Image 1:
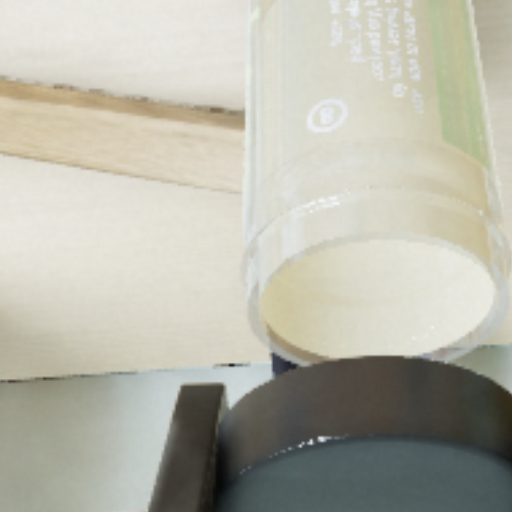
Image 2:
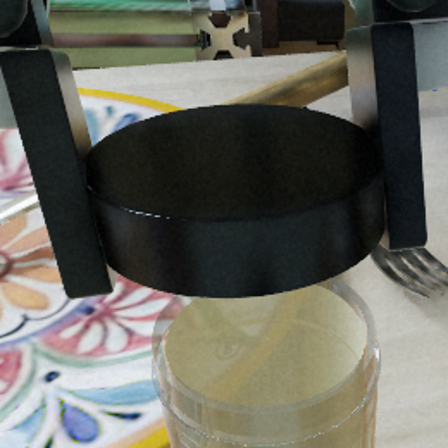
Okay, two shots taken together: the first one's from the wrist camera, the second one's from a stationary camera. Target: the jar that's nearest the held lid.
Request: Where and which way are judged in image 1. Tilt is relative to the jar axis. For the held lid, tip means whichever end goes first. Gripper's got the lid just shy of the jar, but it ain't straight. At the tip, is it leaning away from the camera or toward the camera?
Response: Away
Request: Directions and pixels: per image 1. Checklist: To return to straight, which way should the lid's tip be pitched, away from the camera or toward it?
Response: The tip should be pitched 7.9° toward the camera.
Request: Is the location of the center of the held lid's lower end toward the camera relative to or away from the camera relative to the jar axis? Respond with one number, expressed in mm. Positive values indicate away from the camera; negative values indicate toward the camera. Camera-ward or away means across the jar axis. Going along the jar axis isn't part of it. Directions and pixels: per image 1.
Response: -0.5
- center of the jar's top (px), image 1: (378, 312)
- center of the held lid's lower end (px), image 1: (374, 451)
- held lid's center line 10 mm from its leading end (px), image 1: (376, 507)
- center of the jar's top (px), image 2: (266, 331)
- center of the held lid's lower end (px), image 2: (245, 223)
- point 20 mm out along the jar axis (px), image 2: (259, 252)
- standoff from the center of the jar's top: 26.4 mm
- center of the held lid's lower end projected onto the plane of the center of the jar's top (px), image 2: (256, 331)
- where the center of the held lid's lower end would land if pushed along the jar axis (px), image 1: (366, 311)
